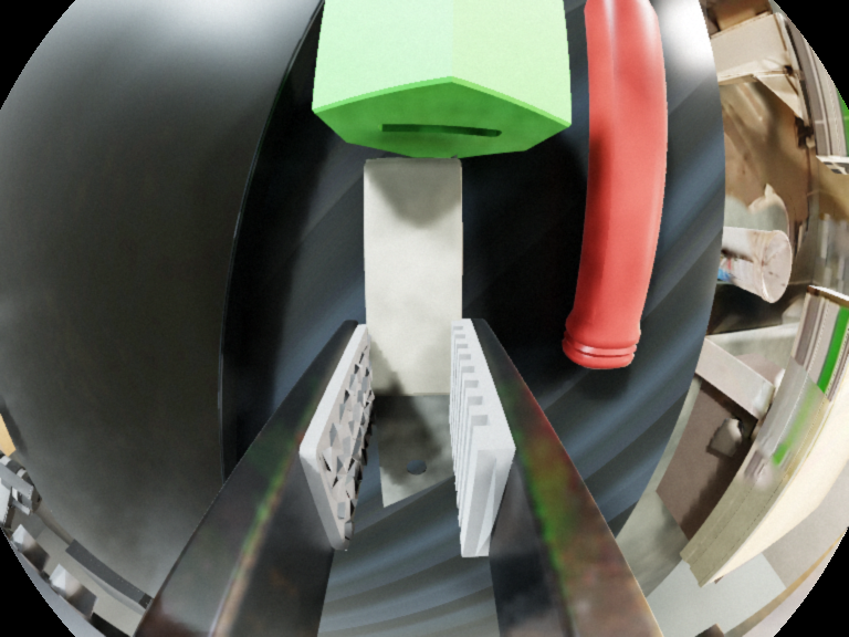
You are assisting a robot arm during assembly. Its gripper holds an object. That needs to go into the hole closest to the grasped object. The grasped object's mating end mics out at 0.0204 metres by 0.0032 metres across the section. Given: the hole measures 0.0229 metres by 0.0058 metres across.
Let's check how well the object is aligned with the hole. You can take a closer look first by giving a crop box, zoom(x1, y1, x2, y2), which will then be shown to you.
zoom(220, 70, 670, 520)
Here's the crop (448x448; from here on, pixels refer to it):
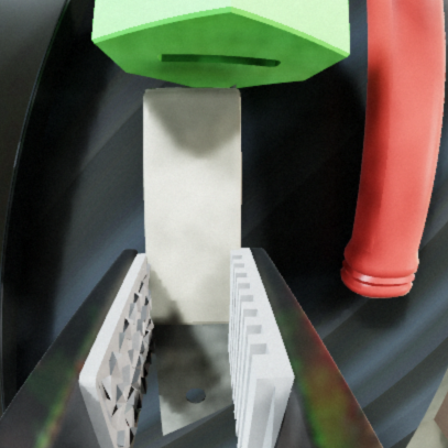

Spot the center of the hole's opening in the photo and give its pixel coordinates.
(219, 59)

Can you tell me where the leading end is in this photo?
(193, 82)

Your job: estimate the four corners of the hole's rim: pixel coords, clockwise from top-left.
(156, 54), (283, 60), (276, 67), (159, 61)

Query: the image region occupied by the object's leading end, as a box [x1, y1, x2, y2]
[148, 80, 239, 86]

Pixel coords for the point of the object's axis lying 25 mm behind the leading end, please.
(191, 202)

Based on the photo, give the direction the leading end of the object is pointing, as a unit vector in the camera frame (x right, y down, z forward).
[0.02, -0.98, -0.19]

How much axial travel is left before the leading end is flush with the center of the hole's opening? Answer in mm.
3.7 mm

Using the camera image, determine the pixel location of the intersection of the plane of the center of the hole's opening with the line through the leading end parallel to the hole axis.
(194, 65)

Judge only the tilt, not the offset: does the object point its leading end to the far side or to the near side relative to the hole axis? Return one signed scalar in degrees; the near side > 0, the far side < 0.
-7

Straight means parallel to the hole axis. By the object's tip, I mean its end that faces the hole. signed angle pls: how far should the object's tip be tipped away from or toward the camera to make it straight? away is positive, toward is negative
-7°

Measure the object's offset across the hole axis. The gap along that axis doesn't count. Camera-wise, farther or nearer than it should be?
Farther

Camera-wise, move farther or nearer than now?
Nearer

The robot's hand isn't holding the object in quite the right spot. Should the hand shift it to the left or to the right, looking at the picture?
It should shift it to the right.

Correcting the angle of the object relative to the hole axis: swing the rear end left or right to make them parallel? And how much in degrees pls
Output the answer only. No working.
1° left

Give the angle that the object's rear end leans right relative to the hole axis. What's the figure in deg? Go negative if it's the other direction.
+1
